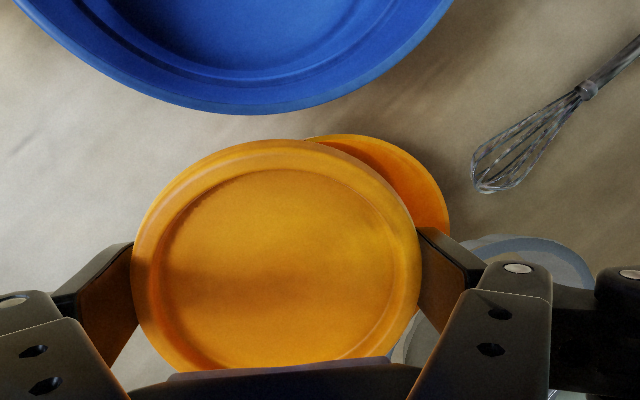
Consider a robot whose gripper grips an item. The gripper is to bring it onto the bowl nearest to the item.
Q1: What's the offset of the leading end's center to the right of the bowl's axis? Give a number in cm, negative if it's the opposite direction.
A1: -1.75
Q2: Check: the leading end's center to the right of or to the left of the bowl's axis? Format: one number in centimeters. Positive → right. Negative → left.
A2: -1.75
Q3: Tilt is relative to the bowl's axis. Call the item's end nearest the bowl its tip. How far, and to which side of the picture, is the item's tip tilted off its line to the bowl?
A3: 5.9° to the right
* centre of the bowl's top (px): (336, 254)
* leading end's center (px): (280, 277)
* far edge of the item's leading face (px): (326, 382)
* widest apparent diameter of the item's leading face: 288 px
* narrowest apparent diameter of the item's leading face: 250 px
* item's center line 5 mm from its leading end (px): (280, 286)
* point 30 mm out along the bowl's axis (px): (365, 307)
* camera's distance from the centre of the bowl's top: 13.3 cm
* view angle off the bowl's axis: 29.1 degrees
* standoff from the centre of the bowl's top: 0.99 cm
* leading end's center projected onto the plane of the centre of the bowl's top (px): (276, 261)
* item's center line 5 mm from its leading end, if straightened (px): (282, 286)
